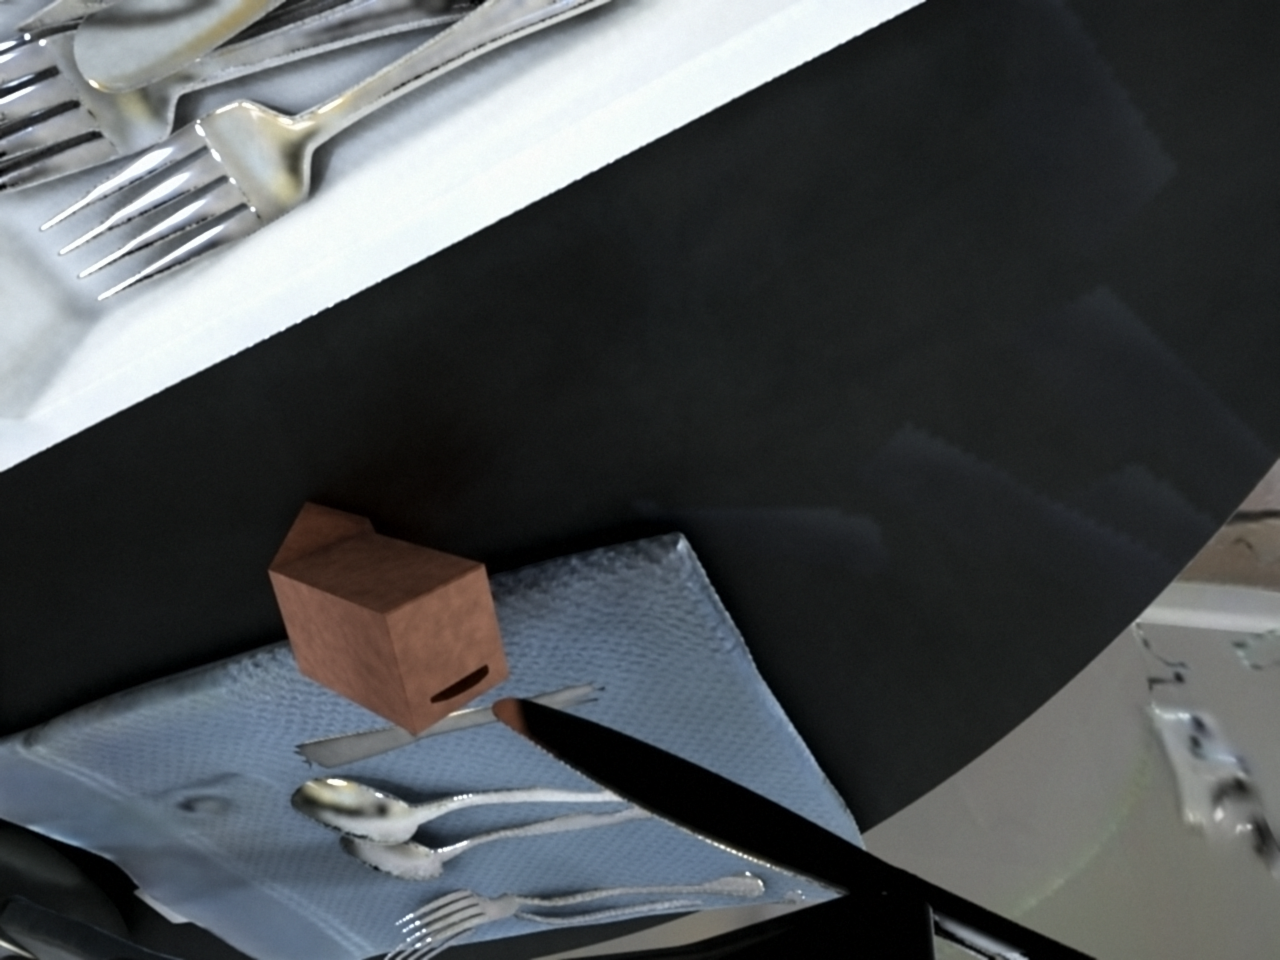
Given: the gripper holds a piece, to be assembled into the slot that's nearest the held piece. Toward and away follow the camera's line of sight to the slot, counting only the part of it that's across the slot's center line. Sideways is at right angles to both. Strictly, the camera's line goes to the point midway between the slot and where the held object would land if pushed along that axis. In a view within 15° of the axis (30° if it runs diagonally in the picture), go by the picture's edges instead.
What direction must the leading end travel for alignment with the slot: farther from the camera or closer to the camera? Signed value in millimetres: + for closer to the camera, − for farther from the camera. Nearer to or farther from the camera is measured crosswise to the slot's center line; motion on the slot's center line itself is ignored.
10

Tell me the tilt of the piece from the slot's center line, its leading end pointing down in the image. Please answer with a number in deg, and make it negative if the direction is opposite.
-1

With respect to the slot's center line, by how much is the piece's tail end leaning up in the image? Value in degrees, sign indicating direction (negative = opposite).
-1

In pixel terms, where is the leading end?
[496, 702]

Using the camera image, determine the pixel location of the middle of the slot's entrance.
[460, 686]

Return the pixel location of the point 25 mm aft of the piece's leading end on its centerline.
[559, 732]

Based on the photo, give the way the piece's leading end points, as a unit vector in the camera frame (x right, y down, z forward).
[-0.72, -0.13, 0.68]

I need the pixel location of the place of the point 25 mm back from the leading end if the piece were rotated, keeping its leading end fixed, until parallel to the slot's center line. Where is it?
[560, 730]

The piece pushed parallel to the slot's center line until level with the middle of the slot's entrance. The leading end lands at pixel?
[487, 698]
